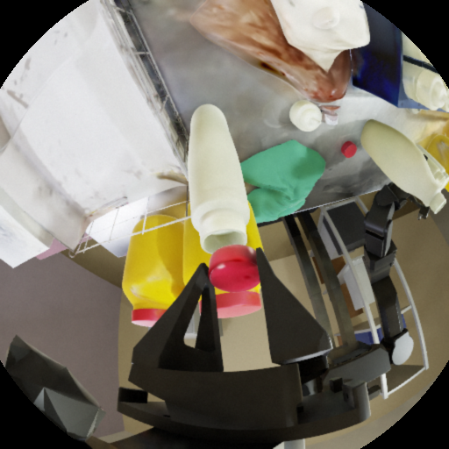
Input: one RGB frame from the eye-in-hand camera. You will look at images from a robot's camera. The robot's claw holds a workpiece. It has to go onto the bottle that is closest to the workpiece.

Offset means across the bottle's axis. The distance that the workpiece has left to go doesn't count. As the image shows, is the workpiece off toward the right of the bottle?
Yes

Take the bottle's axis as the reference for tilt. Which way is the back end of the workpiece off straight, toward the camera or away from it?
Toward the camera, by 16°.

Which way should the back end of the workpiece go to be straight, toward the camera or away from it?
Away from the camera, by 16°.

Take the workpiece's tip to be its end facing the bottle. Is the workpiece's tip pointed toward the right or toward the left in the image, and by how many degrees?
Toward the right, 6°

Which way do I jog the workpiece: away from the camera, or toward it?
toward

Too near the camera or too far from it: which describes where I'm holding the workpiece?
Too far from it.

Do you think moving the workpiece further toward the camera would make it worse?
No
